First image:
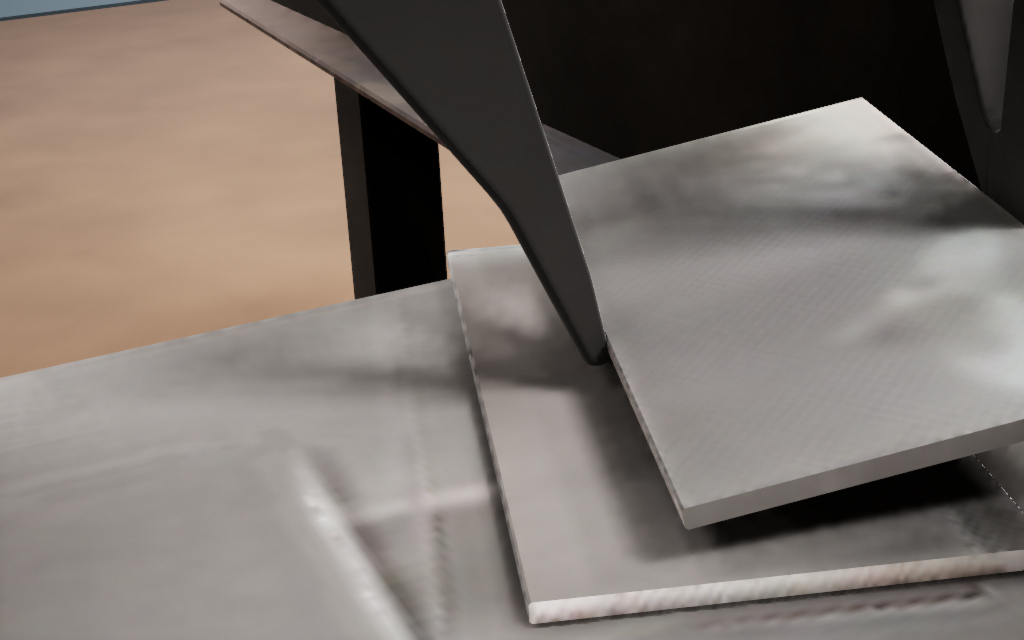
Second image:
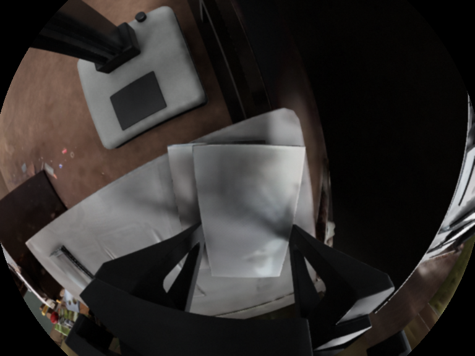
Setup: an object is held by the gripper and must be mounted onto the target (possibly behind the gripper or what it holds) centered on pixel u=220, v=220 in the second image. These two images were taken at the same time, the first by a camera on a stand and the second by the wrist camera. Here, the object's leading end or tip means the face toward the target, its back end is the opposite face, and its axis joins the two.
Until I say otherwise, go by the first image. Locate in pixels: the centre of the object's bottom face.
(796, 270)
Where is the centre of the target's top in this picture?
(682, 365)
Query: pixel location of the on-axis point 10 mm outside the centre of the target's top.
(682, 302)
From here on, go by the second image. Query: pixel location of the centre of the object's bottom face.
(247, 228)
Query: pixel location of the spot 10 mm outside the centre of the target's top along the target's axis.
(221, 229)
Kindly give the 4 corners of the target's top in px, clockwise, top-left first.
(166, 145), (266, 139), (256, 263), (192, 269)
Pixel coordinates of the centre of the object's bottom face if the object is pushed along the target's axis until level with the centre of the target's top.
(244, 217)
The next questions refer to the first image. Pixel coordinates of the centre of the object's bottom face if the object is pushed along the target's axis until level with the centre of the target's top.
(794, 352)
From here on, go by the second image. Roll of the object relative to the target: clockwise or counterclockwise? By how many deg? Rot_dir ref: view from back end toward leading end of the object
0 degrees
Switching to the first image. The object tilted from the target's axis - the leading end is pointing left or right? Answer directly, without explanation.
Right
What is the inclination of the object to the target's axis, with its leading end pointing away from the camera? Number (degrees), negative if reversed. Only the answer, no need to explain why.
4
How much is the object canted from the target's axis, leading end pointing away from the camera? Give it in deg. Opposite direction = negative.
4
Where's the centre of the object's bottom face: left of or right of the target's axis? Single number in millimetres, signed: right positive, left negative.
16.3
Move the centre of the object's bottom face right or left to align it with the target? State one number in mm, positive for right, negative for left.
-16.3
